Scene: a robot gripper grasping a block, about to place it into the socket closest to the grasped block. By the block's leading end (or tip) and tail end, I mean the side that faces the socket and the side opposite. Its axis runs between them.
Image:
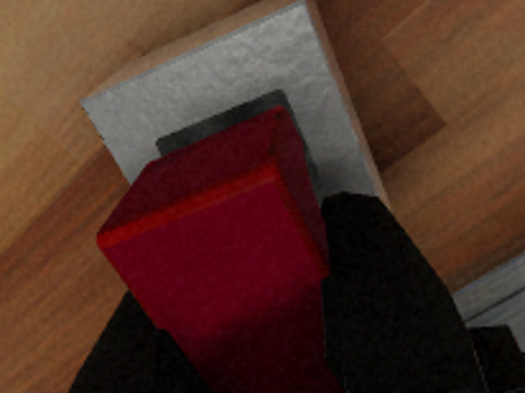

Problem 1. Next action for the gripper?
Shift the block 1.9 mm left and 2.6 mm to the far side. Then push it straight in.
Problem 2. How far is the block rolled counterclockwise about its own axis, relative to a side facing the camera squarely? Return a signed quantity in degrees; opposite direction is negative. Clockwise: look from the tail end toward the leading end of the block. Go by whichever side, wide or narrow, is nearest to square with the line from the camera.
29
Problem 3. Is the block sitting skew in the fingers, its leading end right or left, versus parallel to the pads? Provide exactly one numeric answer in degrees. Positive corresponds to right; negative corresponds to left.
0
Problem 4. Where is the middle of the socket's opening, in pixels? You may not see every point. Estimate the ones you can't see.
(272, 228)
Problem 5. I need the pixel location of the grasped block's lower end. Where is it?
(277, 253)
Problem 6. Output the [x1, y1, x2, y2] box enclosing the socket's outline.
[153, 86, 375, 336]
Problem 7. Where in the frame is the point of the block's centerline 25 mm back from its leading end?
(270, 333)
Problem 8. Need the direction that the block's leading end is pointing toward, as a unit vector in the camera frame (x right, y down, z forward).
[0.06, -0.50, 0.86]
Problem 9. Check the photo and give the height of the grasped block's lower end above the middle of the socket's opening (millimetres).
14.1 mm
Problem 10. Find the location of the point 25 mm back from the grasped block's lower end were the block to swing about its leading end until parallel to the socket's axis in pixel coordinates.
(268, 333)
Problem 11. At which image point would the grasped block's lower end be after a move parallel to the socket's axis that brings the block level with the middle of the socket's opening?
(281, 220)
